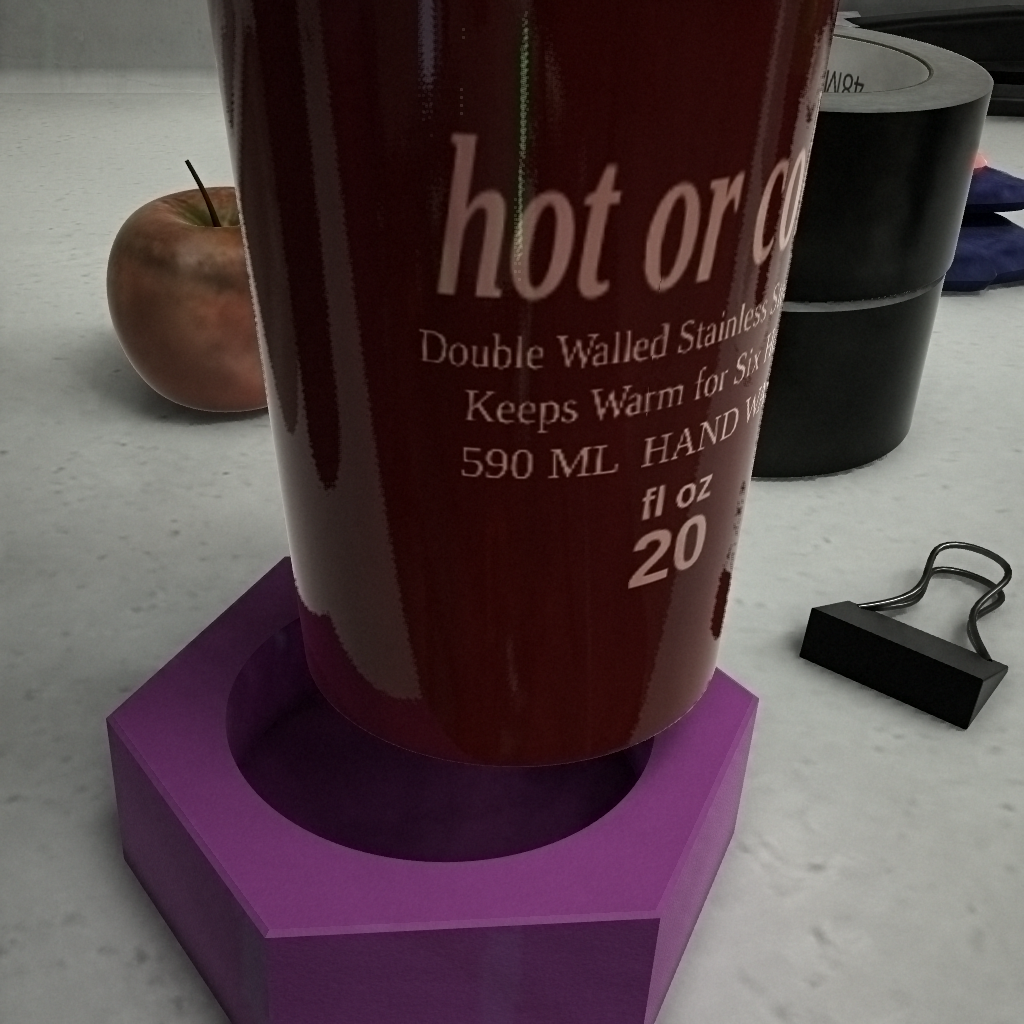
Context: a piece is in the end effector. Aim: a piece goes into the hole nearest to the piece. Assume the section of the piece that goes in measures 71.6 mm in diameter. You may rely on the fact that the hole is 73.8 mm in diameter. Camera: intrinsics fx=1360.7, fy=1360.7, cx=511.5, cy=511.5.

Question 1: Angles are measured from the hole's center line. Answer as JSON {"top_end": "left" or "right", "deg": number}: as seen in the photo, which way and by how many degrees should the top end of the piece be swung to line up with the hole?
{"top_end": "right", "deg": 2}

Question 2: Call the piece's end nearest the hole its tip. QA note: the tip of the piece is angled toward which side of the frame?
Right

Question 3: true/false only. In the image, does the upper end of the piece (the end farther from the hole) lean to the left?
true

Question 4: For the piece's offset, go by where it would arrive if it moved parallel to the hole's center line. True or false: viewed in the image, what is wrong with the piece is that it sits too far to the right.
True

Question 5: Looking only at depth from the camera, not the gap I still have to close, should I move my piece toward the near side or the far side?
Toward the near side.

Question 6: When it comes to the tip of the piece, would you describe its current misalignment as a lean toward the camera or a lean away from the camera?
Toward

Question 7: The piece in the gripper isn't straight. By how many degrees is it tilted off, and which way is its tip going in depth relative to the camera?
3°, tip toward the camera

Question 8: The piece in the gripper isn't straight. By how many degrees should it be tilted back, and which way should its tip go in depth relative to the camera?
3°, tip away from the camera
